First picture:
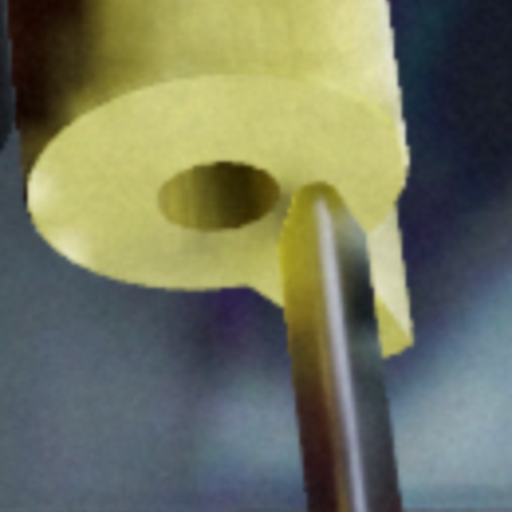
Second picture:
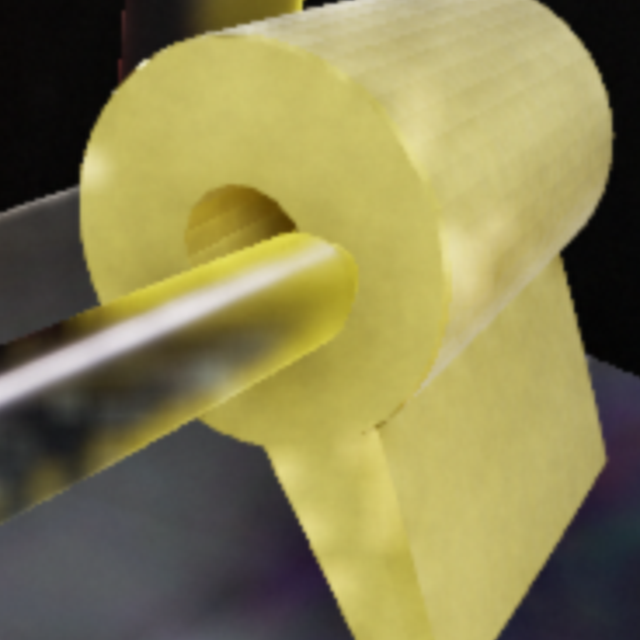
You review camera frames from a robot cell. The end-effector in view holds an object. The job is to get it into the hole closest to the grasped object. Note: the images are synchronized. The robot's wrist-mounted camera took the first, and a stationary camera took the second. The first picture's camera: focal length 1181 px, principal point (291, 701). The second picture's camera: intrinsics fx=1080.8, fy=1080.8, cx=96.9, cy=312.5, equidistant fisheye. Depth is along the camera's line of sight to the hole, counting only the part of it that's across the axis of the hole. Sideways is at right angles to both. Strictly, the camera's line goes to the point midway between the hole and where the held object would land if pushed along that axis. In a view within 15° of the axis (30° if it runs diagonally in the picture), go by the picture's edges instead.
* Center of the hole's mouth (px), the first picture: (218, 198)
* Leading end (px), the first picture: (315, 196)
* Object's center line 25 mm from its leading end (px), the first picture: (348, 457)
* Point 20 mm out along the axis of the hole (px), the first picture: (242, 411)
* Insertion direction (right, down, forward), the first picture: [-0.11, -0.99, 0.13]
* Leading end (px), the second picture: (335, 272)
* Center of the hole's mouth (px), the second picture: (243, 253)
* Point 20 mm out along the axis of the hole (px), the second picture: (75, 347)
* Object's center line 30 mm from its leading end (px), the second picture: (54, 406)
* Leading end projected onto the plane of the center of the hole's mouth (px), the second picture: (342, 267)
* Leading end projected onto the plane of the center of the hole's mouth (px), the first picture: (314, 184)
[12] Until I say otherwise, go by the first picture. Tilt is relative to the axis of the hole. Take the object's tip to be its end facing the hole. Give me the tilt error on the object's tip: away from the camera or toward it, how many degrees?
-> Away from the camera, 5°
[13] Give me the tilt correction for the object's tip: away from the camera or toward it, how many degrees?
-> Toward the camera, 5°
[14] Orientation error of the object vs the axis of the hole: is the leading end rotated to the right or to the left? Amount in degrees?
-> 0°
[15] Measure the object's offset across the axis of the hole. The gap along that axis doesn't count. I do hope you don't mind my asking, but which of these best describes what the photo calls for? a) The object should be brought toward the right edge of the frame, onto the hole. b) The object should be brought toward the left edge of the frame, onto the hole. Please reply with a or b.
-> b
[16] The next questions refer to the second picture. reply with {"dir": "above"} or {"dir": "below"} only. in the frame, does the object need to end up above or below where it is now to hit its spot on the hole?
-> {"dir": "above"}
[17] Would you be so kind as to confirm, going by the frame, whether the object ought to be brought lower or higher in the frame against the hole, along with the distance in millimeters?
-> Higher, 4.7 mm
